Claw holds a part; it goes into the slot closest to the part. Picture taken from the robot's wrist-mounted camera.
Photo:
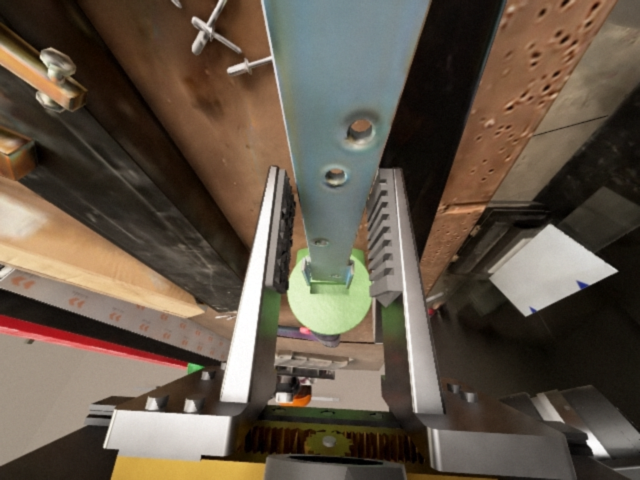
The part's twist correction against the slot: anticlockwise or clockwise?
The twist correction is anticlockwise.

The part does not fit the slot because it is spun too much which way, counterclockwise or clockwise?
clockwise

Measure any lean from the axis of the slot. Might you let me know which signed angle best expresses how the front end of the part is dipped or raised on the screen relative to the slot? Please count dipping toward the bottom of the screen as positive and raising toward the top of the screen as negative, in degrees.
+2°
